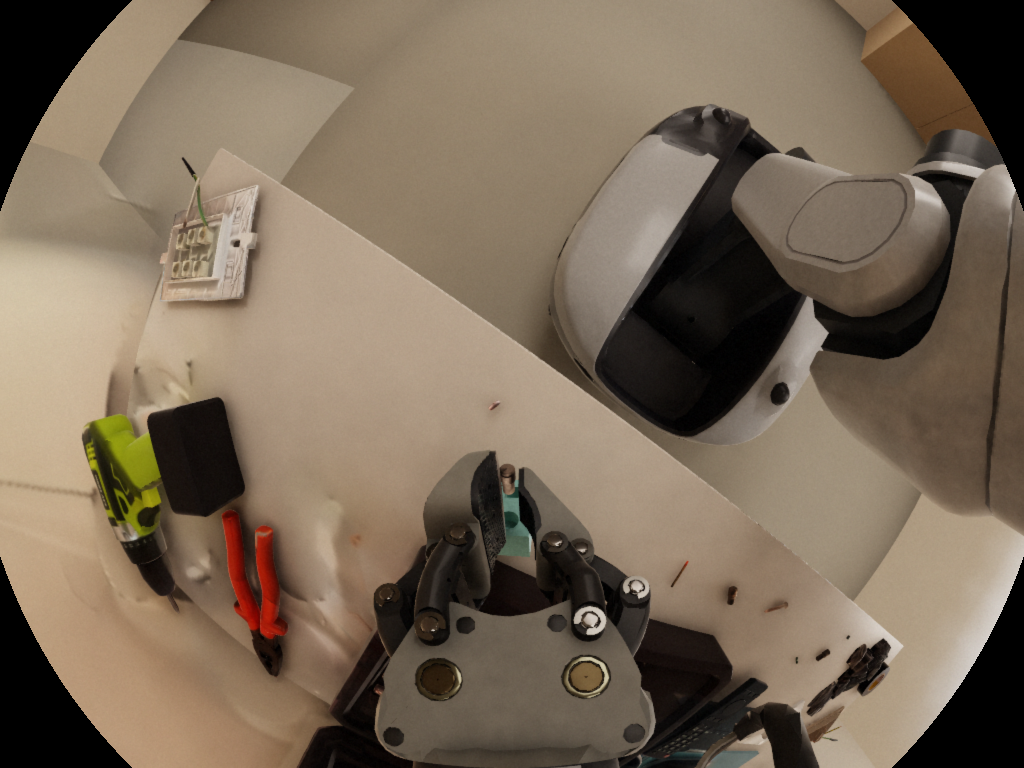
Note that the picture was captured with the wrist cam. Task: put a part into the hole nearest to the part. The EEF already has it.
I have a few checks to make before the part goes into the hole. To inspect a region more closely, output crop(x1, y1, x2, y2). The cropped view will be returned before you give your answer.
crop(460, 450, 560, 550)
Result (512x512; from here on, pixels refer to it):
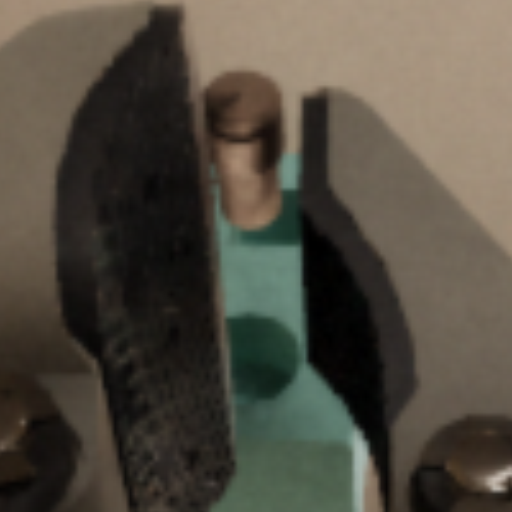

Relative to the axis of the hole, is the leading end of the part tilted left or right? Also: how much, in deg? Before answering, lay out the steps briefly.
Leading end at [250, 209]
10 mm back along its center line: [244, 139]
If it were straight, that would be at [243, 142]
The difference has a component of 2.1 px right
At about 11.23 px/mm, that's 2.1 / 11.23 = 0.2 mm
Its back end leans asin(0.2 / 10) = 1° that way, so its leading end points left
So: left, 1°

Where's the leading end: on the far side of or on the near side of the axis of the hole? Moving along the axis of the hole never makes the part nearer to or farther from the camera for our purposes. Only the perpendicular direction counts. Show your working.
Leading end at [250, 209], hole at [246, 358]
Gap along the axis ≈ 21.3 mm
Pushed straight in, it lands at [265, 333]
Its miss has a component of 22.4 px to the far side
Scale that way ≈ 8.15 px/mm
Offset = 22.4 / 8.15 = 2.7 mm
So: far side

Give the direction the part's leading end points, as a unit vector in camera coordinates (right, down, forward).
[0.05, 0.82, 0.57]

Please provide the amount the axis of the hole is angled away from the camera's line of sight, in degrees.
33°

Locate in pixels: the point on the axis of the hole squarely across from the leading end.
[230, 235]

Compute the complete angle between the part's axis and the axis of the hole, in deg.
2°
